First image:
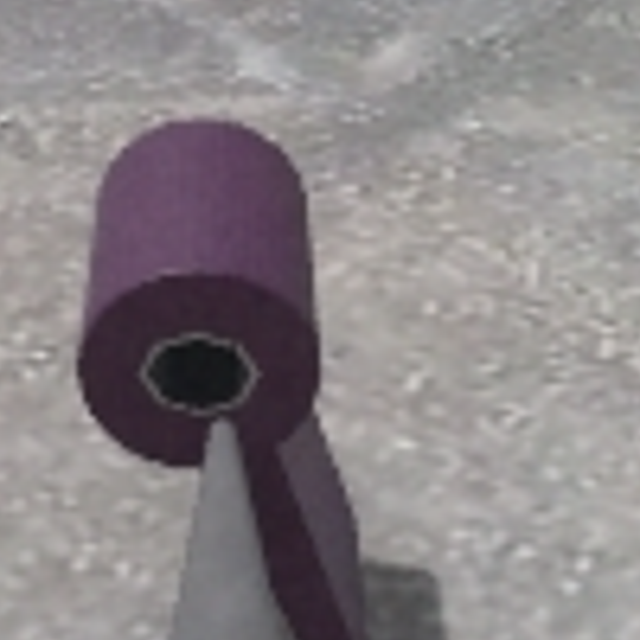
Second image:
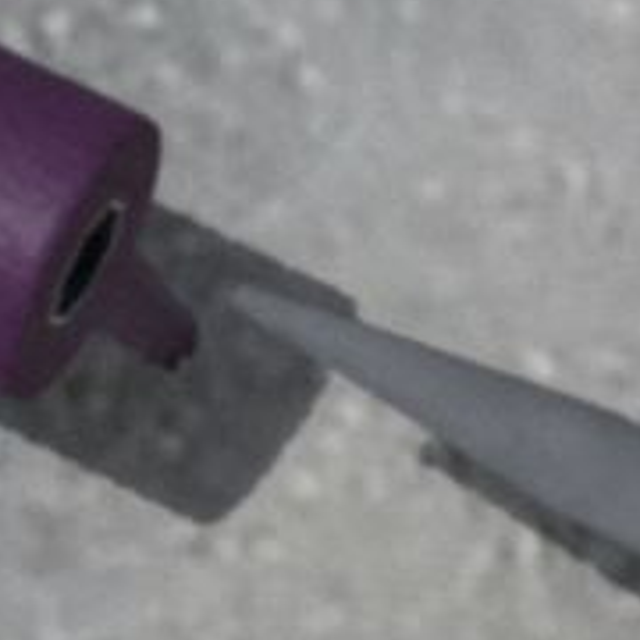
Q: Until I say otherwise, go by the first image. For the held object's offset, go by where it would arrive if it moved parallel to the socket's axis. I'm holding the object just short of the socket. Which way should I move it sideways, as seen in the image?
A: Left.
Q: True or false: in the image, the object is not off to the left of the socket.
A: True
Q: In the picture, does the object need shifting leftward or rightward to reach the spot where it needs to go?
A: It needs shifting leftward.
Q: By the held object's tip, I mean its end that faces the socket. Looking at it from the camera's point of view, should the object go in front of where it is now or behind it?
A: behind
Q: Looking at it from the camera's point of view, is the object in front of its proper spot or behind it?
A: front
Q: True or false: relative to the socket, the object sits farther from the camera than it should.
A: False
